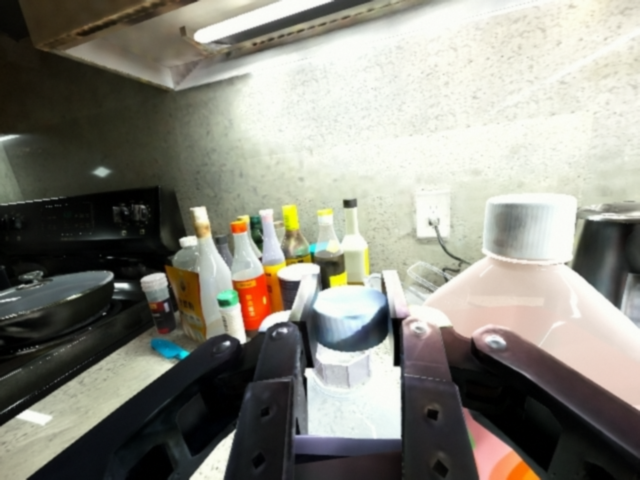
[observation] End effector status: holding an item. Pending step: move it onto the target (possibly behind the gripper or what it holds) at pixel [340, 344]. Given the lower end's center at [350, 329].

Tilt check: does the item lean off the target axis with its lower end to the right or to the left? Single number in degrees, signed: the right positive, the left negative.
-1
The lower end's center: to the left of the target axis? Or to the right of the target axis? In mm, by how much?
4.8 mm right
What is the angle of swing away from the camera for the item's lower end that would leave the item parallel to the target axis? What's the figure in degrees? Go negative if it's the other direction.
3
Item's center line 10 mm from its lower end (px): [348, 307]
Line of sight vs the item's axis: 59 degrees
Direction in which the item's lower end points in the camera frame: [0.09, 0.98, 0.19]
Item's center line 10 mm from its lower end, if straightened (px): [348, 308]
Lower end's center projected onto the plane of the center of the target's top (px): [351, 343]
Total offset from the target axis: 4.8 mm
